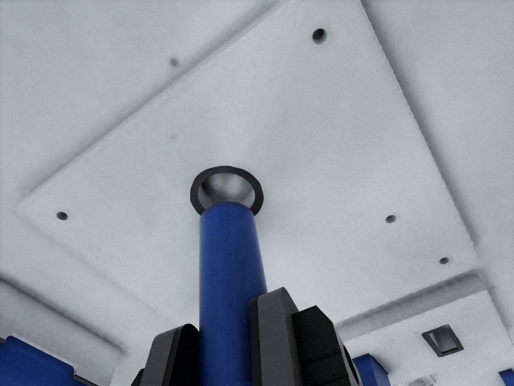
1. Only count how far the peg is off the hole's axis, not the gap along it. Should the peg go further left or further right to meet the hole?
left
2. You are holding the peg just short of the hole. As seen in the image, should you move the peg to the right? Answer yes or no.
No
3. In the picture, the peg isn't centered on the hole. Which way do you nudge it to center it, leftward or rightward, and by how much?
Leftward, 0.8 mm
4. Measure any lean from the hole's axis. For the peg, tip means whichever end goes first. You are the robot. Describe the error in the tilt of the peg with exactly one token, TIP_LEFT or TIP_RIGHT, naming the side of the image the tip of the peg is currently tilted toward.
TIP_LEFT
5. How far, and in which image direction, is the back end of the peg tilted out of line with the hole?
6.7° to the right
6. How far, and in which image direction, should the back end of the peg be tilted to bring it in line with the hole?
6.7° to the left
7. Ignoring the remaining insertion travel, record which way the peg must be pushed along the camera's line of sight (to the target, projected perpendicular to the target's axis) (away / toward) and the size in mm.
Toward, 4.1 mm
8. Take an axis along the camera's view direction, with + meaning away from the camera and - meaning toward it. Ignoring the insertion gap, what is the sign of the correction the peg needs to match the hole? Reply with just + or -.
-
